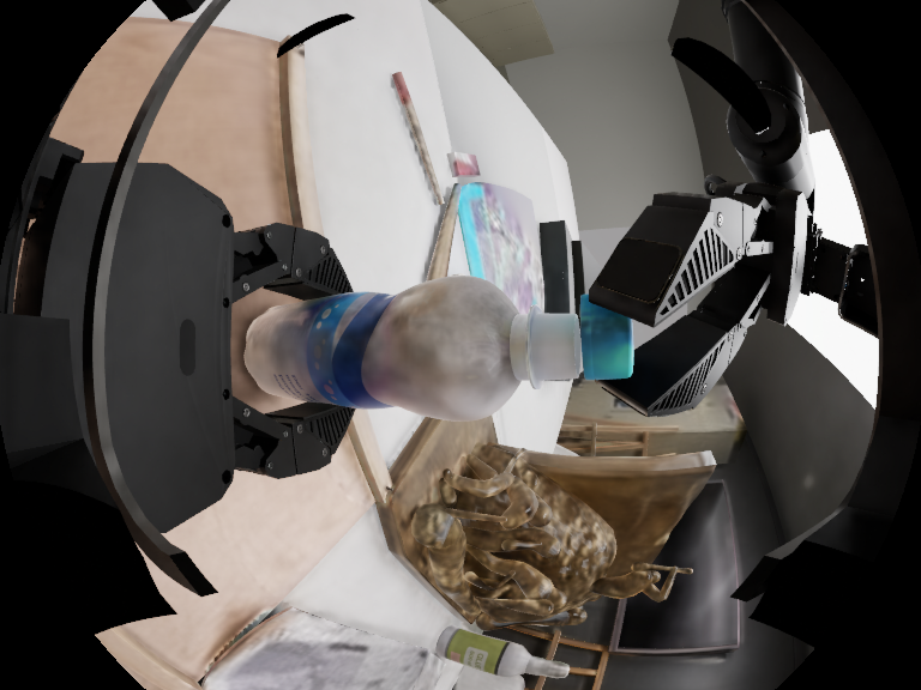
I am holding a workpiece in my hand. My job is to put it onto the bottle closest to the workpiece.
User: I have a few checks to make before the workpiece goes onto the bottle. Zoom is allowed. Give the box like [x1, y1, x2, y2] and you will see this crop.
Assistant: [560, 300, 710, 450]
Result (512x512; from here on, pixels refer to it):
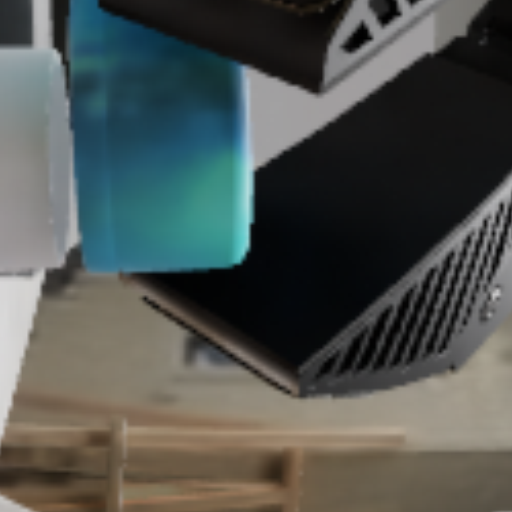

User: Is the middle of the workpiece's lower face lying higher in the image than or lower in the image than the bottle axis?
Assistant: Higher

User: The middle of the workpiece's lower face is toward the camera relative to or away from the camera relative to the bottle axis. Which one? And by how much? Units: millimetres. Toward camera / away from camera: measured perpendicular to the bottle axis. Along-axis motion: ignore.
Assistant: Can't tell exactly from this view: probably between 14 mm toward and 5 mm away. I'd look again from closer, or from another side.

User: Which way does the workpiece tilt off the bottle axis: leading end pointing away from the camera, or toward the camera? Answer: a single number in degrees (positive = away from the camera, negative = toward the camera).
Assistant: 0

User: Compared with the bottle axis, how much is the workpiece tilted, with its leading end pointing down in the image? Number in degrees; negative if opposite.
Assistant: 1
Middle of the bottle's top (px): [60, 158]
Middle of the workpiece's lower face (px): [84, 128]
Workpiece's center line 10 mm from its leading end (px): [176, 124]
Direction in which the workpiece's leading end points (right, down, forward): [-0.89, 0.04, 0.45]
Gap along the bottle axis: 3 mm
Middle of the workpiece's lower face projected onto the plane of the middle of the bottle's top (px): [53, 128]
